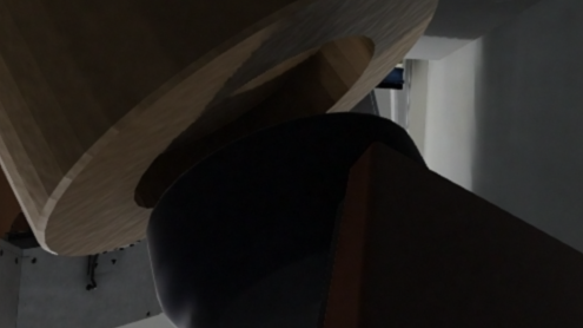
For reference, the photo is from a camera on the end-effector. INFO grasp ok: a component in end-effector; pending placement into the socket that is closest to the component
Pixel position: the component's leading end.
x=285, y=197

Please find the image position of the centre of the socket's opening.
x=261, y=126

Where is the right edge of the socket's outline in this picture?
x=375, y=49

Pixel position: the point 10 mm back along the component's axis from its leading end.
x=313, y=274

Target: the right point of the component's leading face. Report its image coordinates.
x=411, y=139

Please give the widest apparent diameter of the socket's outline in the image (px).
286

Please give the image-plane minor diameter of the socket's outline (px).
73

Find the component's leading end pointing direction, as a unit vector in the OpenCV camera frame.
[-0.33, -0.71, 0.63]

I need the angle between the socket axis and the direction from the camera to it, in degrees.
76

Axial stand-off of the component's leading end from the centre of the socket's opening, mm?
8.9 mm

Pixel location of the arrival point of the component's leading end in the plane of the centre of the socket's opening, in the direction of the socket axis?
x=246, y=137

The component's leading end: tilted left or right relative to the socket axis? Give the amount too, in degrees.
12° right

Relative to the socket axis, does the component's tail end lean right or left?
Left

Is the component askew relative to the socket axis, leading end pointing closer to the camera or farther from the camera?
Farther

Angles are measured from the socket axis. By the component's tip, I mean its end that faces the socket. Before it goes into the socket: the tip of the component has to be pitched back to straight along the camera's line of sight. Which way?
Toward the lens

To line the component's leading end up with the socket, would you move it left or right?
Right

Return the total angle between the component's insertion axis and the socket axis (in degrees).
22
